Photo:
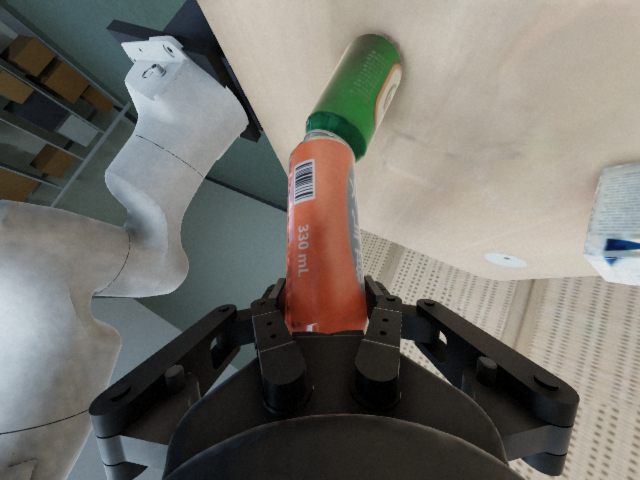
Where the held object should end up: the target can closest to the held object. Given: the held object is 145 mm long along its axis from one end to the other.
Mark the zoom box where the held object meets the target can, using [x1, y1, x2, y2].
[100, 60, 430, 390]
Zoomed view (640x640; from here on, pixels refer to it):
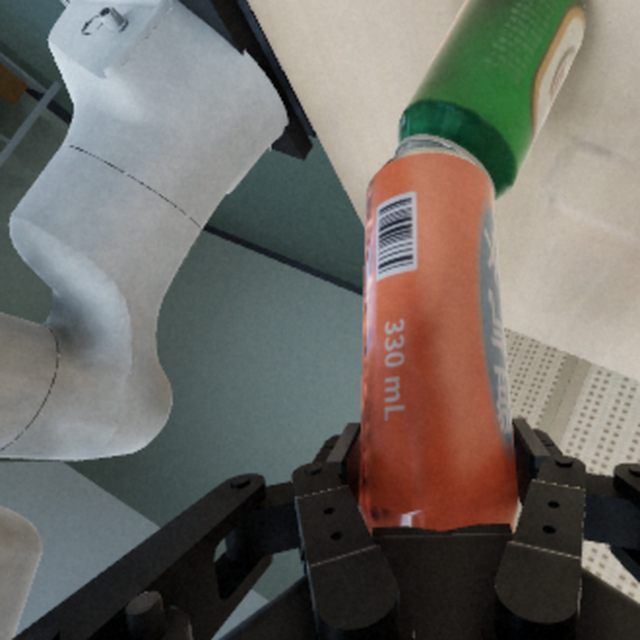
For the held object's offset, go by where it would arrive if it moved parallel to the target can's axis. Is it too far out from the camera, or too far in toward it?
Too far in toward the camera, 15.6 mm.
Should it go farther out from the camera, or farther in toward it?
Farther out from the camera, 15.6 mm.
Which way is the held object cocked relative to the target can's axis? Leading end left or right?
Left
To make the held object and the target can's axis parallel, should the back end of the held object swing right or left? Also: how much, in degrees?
Left, 24°
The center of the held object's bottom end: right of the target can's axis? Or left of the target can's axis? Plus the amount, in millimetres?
Left, 4.9 mm
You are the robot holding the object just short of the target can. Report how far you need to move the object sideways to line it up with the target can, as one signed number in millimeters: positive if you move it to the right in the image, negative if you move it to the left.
+4.9 mm
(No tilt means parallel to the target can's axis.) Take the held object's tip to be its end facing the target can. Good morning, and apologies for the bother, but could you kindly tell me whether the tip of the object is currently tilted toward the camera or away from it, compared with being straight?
Away
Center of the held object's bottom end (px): [428, 187]
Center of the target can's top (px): [442, 183]
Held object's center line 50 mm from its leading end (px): [431, 287]
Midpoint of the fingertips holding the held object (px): [436, 445]
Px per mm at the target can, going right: 2.0
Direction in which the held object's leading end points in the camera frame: [-0.02, -0.96, 0.27]
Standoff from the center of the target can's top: 14.8 mm
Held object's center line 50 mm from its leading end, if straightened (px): [380, 281]
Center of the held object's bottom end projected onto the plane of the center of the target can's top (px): [442, 161]
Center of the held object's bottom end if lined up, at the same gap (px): [430, 207]
